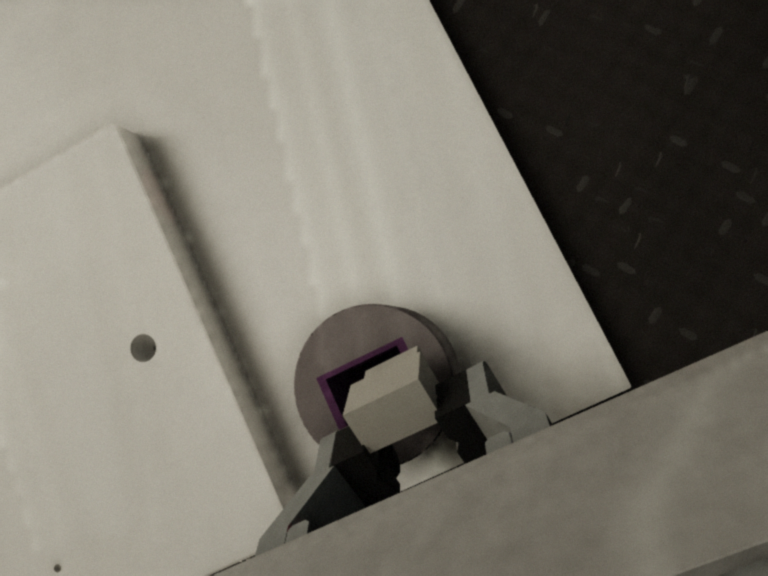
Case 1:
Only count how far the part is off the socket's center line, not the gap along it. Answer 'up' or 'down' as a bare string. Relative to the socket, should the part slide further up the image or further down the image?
down
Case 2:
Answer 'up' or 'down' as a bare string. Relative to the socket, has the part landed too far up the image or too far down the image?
up
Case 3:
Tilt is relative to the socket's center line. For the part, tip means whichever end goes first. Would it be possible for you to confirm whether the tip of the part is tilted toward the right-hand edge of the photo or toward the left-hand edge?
It is tilted toward the left-hand edge.
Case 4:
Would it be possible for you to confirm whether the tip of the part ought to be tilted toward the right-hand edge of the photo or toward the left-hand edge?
It ought to be tilted toward the right-hand edge.
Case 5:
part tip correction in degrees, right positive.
6
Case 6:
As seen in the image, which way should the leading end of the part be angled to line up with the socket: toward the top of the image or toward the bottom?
bottom
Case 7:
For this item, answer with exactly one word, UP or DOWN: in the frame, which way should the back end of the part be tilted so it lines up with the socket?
UP
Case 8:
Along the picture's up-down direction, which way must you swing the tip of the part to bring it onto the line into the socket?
Downward
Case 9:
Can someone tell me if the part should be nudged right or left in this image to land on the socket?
It should be nudged left.
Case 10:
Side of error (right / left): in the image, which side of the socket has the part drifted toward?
Right
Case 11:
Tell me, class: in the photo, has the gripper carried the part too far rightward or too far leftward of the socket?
It has carried it too far rightward.
